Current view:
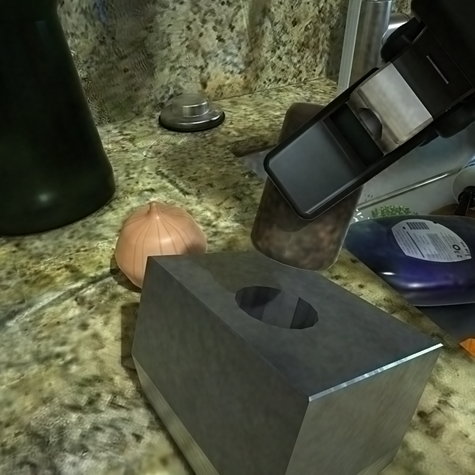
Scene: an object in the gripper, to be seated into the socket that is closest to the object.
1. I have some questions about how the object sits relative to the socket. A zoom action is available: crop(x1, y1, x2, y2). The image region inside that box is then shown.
crop(160, 170, 370, 380)
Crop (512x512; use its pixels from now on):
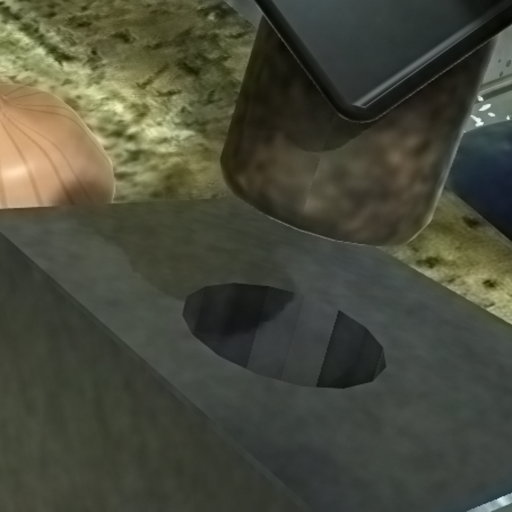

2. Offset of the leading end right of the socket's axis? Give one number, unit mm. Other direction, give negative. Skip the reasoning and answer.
-0.2

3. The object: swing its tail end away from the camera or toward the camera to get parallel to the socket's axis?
toward

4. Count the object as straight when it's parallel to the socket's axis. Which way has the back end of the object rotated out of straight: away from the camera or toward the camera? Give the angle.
Away from the camera, 1.5°

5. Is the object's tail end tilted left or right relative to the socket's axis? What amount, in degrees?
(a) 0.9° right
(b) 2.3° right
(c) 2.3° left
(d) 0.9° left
b

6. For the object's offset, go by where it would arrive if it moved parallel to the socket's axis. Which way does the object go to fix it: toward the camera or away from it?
Away from the camera, 11.0 mm.
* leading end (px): (316, 211)
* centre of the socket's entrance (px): (284, 331)
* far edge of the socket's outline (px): (295, 292)
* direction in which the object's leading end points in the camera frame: [-0.26, 0.93, 0.27]
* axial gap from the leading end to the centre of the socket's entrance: 23.5 mm
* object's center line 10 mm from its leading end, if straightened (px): (335, 143)
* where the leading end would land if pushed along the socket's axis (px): (274, 361)
